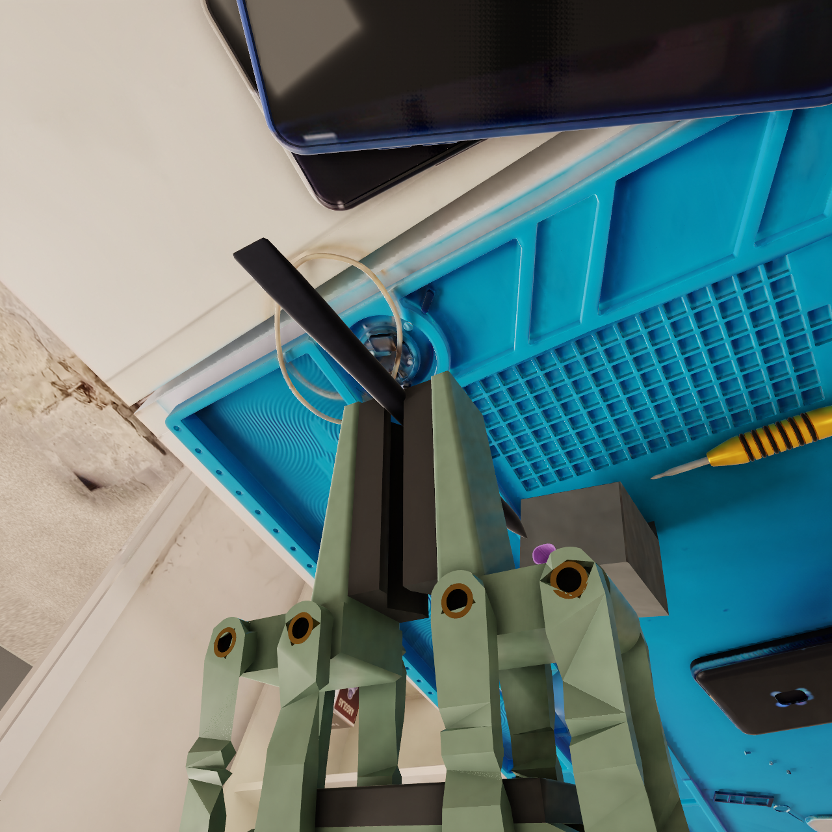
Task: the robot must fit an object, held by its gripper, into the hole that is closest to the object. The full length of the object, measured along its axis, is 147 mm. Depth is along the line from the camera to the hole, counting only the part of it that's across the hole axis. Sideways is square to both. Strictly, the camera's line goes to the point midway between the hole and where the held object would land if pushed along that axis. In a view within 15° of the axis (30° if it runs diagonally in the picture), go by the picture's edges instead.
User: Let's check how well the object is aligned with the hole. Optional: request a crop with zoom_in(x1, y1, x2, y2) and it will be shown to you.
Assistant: zoom_in(480, 490, 590, 600)
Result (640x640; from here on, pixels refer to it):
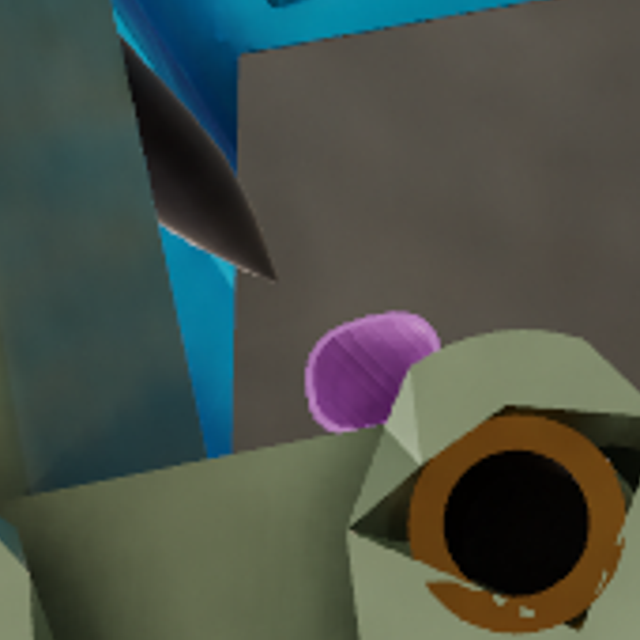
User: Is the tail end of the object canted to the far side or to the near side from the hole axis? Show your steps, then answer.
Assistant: Leading end at (273, 278)
10 mm back along its center line: (217, 219)
If it were straight, that would be at (205, 208)
The difference has a component of 15.4 px to the near side
At about 13.76 px/mm, that's 15.4 / 13.76 = 1.1 mm
Its tail end leans asin(1.1 / 10) = 6° that way, so its leading end points to the far side
So: Near side
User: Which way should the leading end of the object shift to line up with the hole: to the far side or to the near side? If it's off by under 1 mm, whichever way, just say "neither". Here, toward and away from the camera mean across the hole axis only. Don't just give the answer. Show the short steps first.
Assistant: Leading end at (273, 278), hole at (373, 372)
Gap along the axis ≈ 19.4 mm
Pushed straight in, it lands at (395, 403)
Its miss has a component of 37.0 px to the near side
Scale that way ≈ 13.37 px/mm
Offset = 37.0 / 13.37 = 2.8 mm
So: Far side
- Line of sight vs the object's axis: 28 deg
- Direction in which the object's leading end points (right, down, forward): [0.48, 0.51, 0.71]
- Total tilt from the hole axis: 6 deg
